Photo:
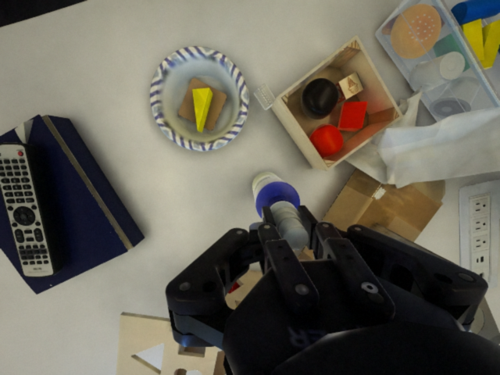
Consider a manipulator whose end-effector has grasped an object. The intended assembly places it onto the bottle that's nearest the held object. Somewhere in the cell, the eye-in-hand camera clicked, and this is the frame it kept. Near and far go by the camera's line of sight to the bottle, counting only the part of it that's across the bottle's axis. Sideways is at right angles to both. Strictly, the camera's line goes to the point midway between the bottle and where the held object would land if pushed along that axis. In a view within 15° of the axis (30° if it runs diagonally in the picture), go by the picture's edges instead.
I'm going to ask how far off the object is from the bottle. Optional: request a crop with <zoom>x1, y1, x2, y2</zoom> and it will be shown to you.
<zoom>230, 180, 330, 280</zoom>
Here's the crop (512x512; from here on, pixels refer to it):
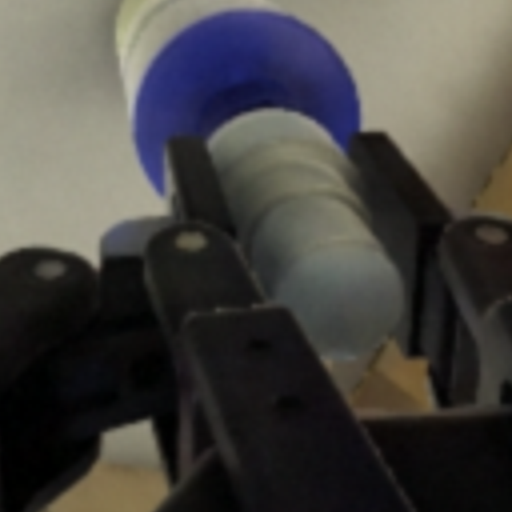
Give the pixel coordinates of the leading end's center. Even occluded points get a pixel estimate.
(268, 182)
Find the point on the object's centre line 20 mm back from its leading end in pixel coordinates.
(292, 223)
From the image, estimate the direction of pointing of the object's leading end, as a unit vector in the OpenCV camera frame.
[-0.02, -0.18, 0.98]
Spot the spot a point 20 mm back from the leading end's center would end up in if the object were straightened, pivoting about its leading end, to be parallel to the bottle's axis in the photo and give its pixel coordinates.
(291, 223)
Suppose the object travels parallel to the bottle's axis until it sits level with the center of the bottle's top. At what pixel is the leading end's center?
(248, 147)
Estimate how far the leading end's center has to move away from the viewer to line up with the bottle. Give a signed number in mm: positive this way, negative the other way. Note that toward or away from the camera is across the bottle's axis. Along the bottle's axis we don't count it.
2
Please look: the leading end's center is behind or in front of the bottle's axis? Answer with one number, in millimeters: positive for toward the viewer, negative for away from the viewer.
2
